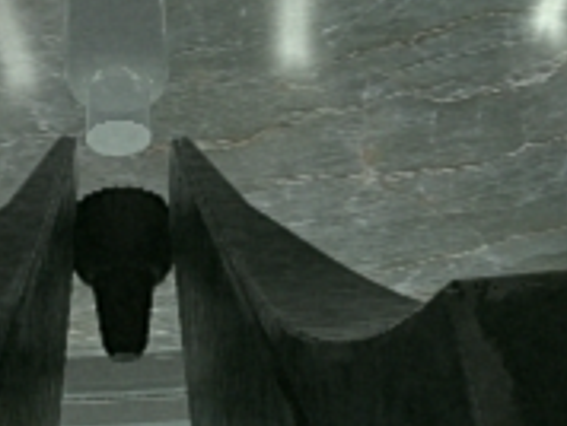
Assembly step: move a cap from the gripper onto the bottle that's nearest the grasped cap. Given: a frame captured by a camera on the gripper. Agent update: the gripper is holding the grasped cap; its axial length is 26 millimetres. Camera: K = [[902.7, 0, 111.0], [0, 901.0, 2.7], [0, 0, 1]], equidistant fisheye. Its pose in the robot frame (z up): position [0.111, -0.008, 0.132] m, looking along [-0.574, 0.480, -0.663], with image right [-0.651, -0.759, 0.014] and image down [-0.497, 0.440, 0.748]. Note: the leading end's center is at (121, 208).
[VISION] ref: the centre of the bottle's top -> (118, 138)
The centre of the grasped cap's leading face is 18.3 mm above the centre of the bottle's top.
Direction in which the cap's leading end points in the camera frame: [-0.02, -0.75, 0.66]
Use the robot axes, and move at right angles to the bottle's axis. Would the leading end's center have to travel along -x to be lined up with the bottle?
Yes
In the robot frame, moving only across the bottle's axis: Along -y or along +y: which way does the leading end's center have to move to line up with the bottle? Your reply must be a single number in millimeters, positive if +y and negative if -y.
+5
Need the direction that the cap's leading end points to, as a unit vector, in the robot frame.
[0.00, 0.00, -1.00]
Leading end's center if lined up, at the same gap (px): (120, 229)
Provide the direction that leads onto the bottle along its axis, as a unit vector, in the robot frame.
[0.00, 0.00, -1.00]
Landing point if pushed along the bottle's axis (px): (119, 115)
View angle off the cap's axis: 61.7°
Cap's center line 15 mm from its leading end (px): (123, 294)
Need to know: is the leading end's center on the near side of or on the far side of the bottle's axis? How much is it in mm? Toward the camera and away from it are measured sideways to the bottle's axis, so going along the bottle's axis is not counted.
7 mm to the near side
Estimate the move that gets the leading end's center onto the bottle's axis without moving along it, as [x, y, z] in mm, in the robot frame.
[-5.5, 4.9, 0.0]
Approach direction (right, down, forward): [-0.01, -0.75, 0.66]
